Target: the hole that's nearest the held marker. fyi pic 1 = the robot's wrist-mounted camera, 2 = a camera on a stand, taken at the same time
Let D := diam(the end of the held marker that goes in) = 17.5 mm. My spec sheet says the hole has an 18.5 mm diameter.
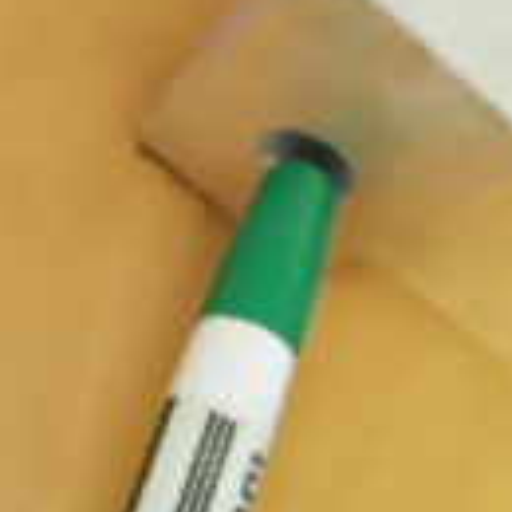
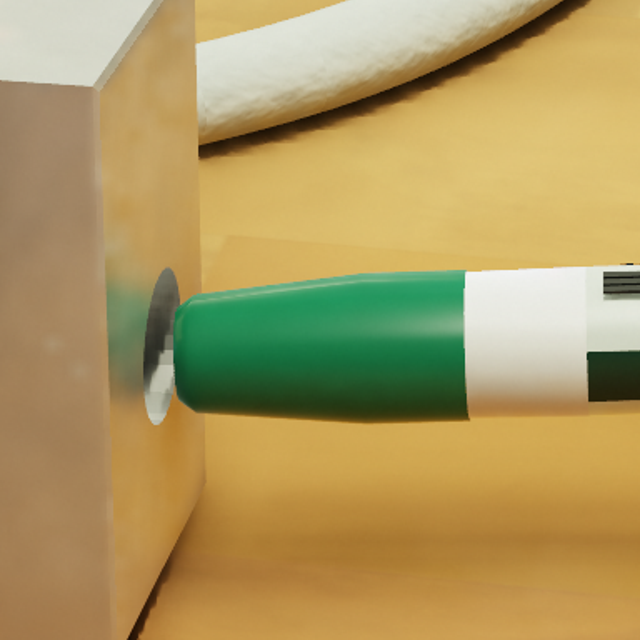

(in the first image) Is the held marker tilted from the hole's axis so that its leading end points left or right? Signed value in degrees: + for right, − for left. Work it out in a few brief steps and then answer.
Leading end at [302, 180]
50 mm back along its center line: [207, 432]
If it were straight, that would be at [166, 412]
The difference has a component of 45.2 px right
At about 6.46 px/mm, that's 45.2 / 6.46 = 7.0 mm
Its tail end leans asin(7.0 / 50) = 8° that way, so its leading end points left
Answer: -8
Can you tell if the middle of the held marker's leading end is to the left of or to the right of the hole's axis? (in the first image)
Right
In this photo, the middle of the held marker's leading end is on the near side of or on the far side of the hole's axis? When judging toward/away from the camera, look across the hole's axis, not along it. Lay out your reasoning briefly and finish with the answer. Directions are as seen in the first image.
The first image: leading end at [302, 180], hole at [305, 167]
The second image: leading end at [178, 354], hole at [162, 346]
Let g be the gap along the axis, d the offset away from the first image's camera, and s the offset to the right in the first image
s ≈ 0.6 mm
In the first image it looks 2.3 mm out along the axis: 0.82 g + 0.57 d = 2.3
In the second image it looks 0.8 mm across the axis (down is positive): 0.74 d - 0.67 s = 0.8
Solving: g = 1.7 mm, d = 1.6 mm
Answer: Far side
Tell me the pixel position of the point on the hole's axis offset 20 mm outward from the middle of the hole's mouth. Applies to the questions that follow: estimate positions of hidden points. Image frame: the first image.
[255, 252]
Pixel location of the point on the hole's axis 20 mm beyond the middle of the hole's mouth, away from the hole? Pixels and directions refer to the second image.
[329, 359]
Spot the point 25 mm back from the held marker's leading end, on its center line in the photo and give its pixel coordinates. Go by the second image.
[391, 349]
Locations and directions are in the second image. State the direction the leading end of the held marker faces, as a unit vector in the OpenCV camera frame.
[-1.00, 0.02, 0.05]
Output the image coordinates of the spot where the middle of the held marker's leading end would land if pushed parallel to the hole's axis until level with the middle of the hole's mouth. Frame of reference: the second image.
[164, 353]
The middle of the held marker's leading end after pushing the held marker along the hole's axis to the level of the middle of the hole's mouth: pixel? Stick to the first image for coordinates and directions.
[306, 173]
